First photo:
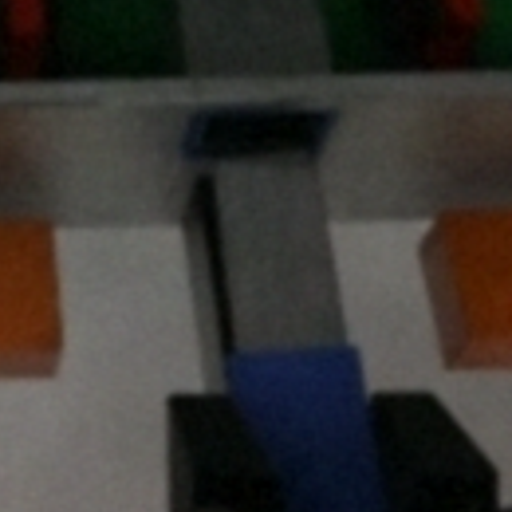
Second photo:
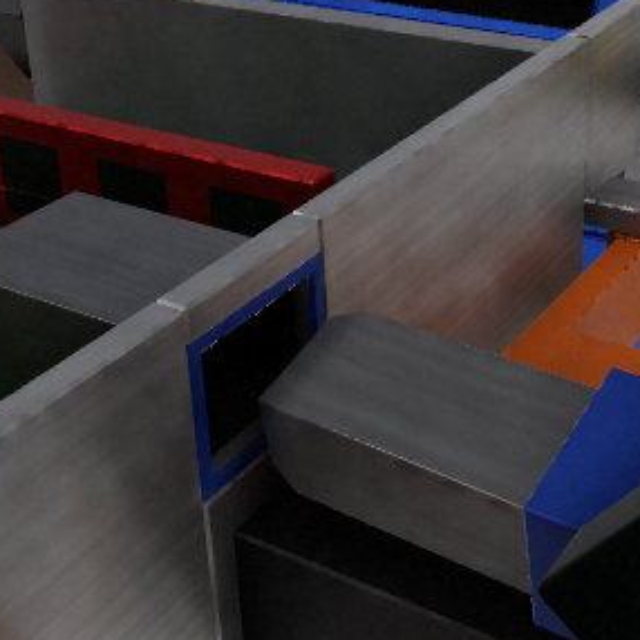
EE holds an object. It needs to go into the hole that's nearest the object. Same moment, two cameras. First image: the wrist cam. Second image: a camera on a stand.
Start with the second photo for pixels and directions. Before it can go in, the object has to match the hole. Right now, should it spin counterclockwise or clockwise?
clockwise
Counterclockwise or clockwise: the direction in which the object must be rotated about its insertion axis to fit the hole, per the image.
clockwise
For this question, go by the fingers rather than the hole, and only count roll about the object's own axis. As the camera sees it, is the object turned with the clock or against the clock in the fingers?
against
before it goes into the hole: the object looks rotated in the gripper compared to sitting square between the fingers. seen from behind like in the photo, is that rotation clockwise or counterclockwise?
counterclockwise
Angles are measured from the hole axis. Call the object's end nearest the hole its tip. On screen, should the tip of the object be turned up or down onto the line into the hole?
down
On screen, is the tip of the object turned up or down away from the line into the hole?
up
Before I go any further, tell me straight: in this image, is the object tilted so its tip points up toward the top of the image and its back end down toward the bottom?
Yes
